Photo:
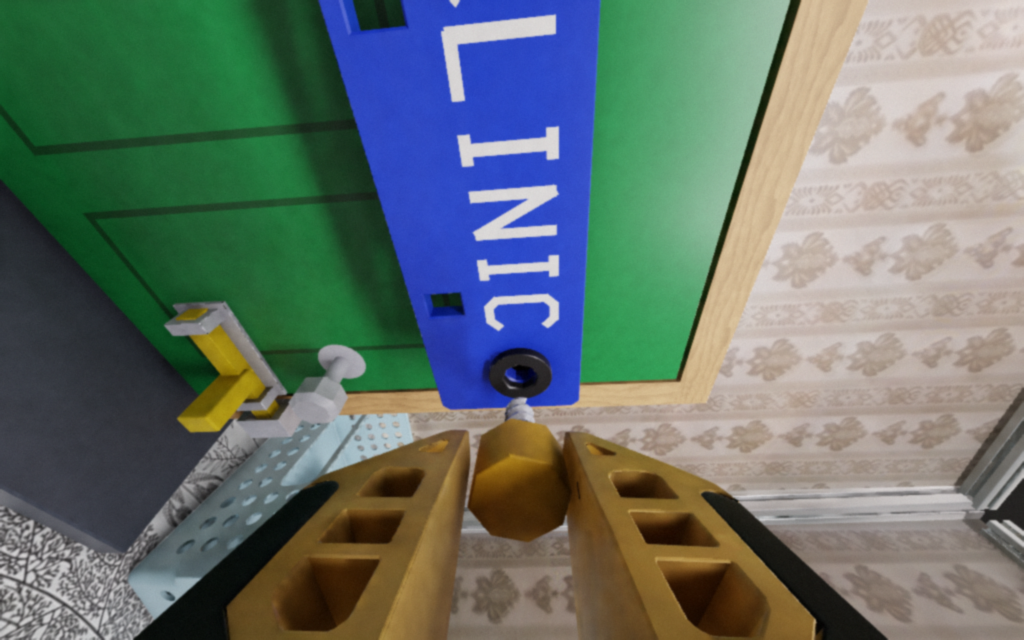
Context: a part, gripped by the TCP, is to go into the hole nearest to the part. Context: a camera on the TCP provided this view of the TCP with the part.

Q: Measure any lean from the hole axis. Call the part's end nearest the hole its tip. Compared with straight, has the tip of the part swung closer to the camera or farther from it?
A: farther
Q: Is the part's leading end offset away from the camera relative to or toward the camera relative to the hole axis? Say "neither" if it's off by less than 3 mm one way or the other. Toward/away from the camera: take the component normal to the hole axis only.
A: away
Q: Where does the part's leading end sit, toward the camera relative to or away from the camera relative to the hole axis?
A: away
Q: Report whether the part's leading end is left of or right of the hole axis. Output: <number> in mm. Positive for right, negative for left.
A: 0
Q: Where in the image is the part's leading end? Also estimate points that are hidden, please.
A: (519, 408)
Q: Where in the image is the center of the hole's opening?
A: (520, 378)
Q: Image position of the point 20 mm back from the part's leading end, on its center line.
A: (519, 440)
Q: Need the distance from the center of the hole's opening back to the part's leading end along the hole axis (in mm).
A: 9
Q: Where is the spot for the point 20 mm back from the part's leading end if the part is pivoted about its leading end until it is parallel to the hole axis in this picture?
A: (519, 458)
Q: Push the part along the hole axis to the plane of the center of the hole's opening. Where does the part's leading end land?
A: (519, 388)
